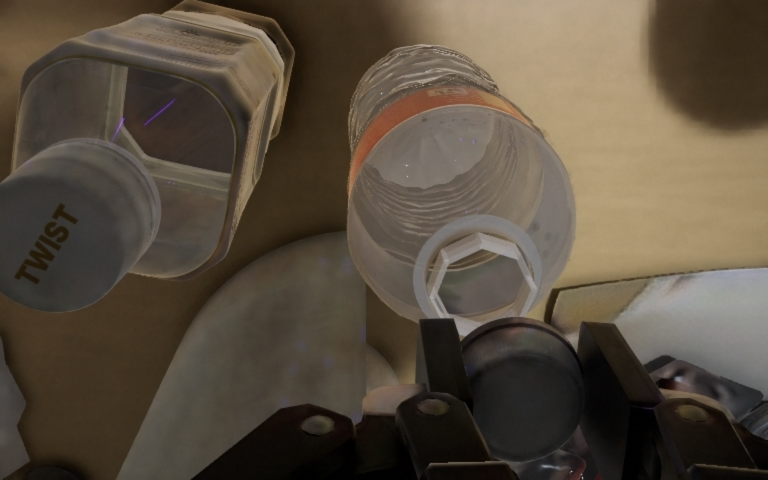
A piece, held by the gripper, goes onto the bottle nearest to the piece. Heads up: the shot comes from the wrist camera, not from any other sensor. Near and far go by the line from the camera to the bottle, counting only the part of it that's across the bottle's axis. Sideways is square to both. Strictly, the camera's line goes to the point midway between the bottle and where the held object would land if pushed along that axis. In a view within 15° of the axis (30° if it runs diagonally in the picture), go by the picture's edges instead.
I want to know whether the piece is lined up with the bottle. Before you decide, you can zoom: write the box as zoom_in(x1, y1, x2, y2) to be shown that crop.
zoom_in(380, 190, 670, 480)
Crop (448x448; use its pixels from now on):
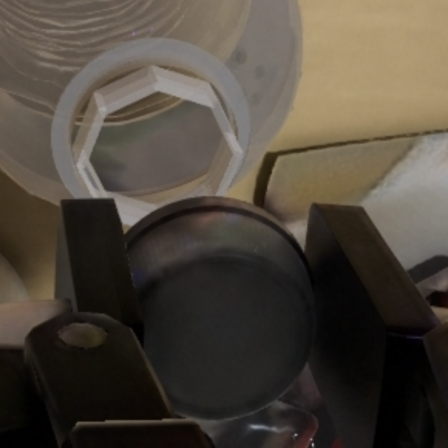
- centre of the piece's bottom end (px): (205, 295)
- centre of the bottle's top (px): (159, 159)
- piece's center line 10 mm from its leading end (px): (217, 332)
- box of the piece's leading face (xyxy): [99, 196, 311, 389]
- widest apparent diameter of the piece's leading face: 213 px
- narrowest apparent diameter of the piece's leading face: 191 px
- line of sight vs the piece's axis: 30°
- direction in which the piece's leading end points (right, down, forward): [-0.01, -0.31, 0.95]

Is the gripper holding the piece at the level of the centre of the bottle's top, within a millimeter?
no
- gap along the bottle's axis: 17.2 mm
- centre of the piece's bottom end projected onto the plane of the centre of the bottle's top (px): (184, 237)
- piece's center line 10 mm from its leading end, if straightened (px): (219, 334)
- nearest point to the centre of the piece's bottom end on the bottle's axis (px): (178, 212)

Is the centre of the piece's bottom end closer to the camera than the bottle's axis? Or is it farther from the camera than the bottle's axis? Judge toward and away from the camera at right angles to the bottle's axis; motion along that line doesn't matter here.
farther

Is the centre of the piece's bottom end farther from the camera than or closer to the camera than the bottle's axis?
farther

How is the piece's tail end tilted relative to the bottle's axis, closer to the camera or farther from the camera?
closer

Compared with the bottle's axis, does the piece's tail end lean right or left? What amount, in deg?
0°
